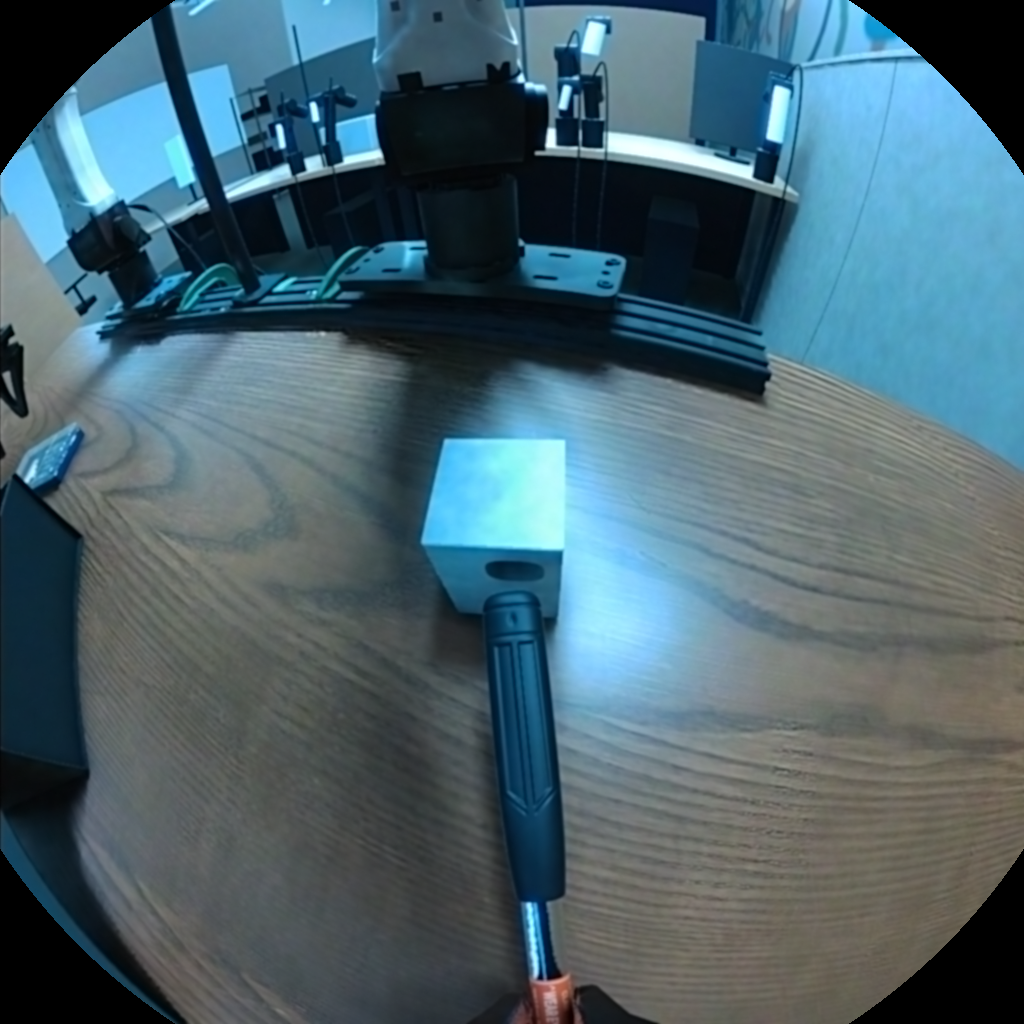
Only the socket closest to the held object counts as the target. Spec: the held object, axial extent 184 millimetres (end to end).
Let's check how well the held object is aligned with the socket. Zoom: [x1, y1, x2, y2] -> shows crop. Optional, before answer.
[270, 420, 690, 840]
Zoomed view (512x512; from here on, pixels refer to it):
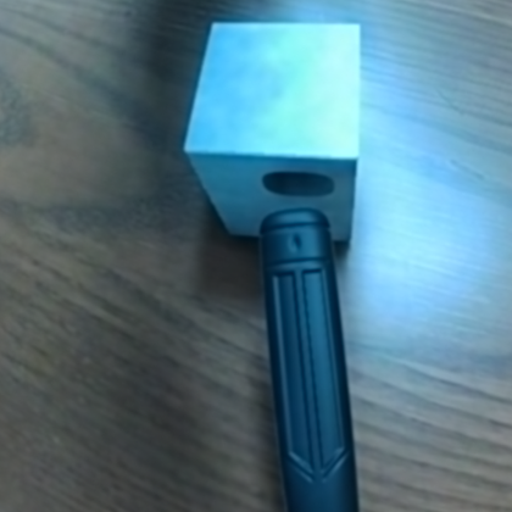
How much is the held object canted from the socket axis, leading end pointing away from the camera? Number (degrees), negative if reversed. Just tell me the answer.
+1
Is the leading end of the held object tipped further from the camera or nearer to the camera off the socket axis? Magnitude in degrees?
Further, 1°
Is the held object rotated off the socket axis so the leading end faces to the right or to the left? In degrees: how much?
Left, 10°
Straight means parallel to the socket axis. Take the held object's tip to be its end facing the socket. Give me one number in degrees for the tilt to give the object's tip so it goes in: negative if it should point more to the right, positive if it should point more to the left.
-10°
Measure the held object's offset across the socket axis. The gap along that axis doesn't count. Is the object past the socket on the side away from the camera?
No
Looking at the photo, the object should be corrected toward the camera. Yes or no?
No
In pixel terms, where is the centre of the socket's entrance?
(298,184)
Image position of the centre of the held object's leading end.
(293,212)
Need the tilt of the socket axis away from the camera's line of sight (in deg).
65°
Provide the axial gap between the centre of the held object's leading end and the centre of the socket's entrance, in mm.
12 mm
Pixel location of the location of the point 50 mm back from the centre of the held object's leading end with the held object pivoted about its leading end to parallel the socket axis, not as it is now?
(272,437)
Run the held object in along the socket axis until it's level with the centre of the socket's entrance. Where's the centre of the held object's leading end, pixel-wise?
(297,164)
